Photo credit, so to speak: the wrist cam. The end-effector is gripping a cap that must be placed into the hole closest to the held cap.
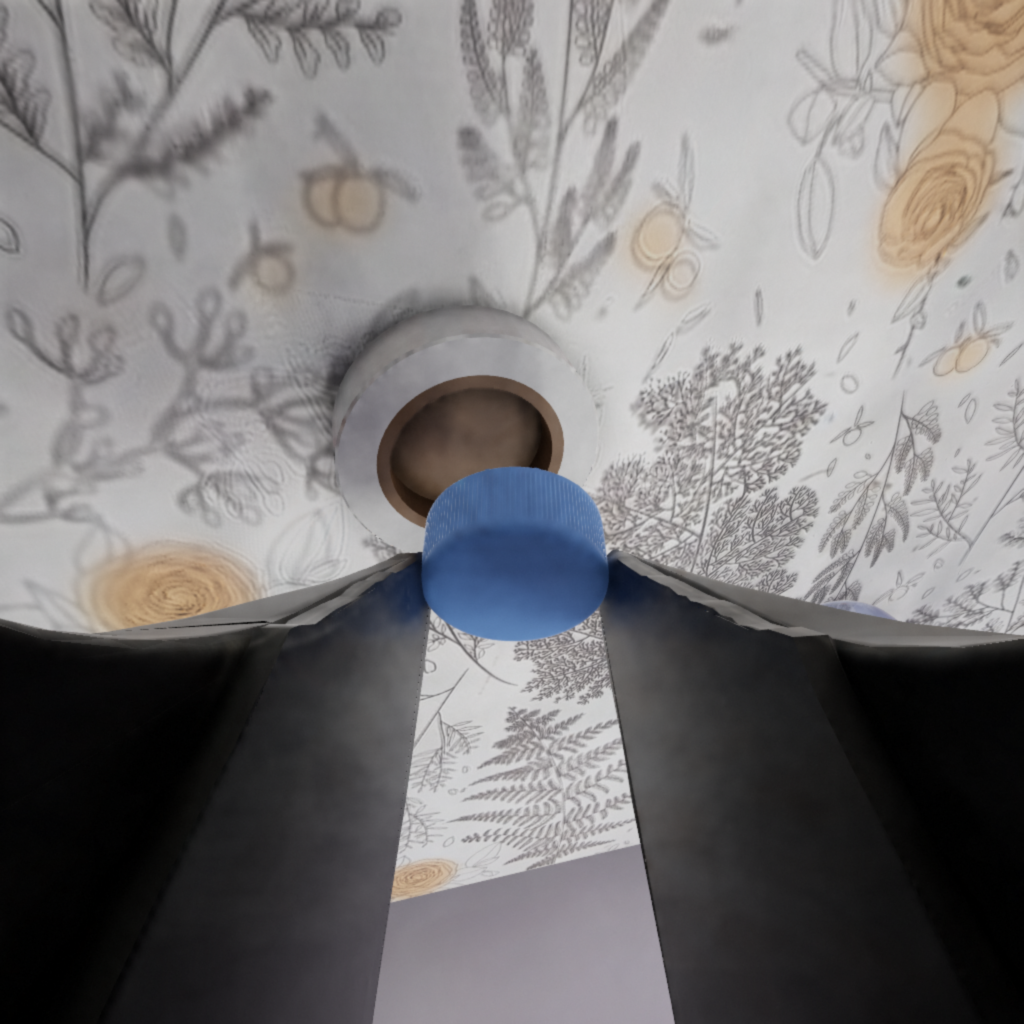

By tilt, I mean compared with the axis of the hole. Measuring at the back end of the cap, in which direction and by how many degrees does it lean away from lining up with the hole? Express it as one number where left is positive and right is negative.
+14°
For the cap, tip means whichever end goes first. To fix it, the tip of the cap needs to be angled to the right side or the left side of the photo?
It needs to be angled to the left side.
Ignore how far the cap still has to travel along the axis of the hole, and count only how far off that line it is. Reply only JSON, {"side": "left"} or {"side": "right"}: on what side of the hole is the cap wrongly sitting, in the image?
{"side": "right"}
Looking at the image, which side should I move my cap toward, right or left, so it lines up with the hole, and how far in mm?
Left, 2.8 mm
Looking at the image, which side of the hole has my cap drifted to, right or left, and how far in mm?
Right, 2.8 mm
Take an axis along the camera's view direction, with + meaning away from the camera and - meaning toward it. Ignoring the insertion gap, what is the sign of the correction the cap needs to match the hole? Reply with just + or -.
+
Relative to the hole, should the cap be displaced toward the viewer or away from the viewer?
Away from the viewer
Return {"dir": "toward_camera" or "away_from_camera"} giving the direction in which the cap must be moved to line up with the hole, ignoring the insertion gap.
{"dir": "away_from_camera"}
